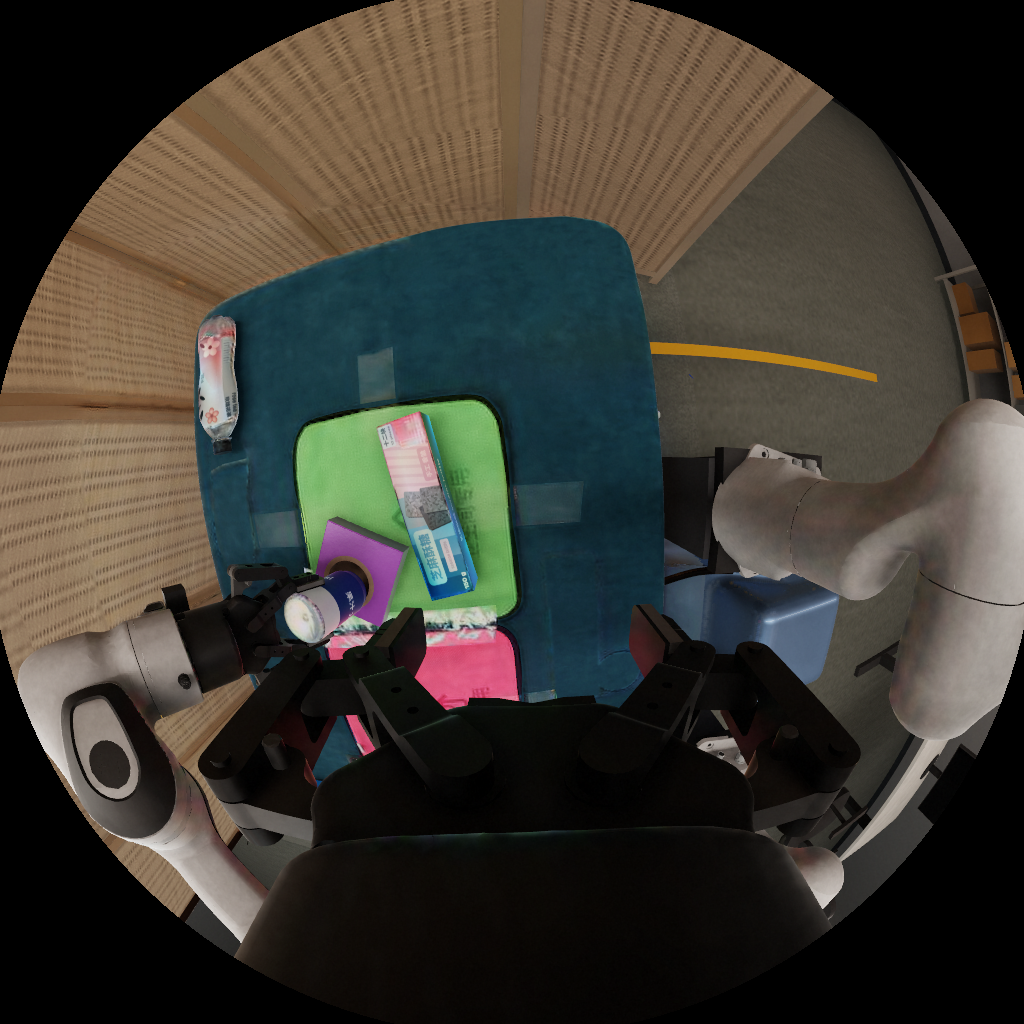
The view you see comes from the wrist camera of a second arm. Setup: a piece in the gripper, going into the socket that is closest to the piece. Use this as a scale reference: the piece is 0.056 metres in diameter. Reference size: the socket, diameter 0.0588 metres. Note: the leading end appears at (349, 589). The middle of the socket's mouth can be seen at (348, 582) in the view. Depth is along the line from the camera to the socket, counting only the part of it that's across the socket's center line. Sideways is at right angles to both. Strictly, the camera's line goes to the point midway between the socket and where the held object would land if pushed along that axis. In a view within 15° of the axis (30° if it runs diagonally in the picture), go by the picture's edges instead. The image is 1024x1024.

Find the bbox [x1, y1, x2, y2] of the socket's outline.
[328, 560, 369, 604]

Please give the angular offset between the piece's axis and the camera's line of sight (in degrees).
39

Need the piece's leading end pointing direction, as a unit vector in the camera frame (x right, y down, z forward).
[0.13, -0.15, 0.98]

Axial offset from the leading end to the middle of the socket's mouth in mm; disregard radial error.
10 mm

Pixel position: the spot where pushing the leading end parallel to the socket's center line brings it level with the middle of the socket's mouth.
(352, 586)

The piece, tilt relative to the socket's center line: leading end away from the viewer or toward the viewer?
toward
